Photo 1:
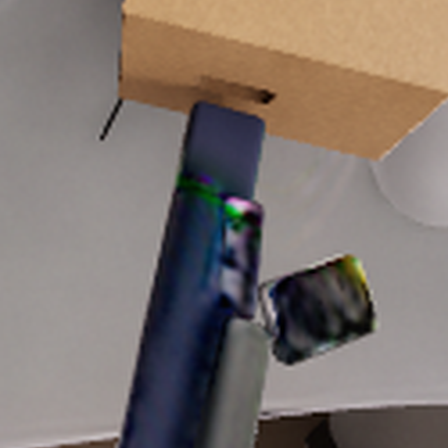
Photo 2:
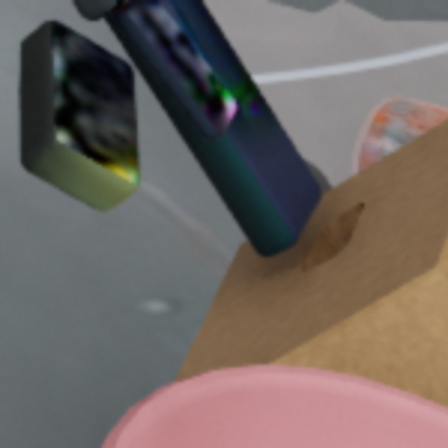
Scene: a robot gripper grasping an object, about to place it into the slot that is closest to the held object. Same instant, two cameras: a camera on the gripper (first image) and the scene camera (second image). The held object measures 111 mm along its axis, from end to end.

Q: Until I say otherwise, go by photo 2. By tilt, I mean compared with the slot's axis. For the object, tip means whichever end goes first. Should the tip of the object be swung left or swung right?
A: It should be swung right.

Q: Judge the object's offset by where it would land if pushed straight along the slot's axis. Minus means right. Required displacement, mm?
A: -3.0 mm

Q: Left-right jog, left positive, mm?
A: -3.0 mm
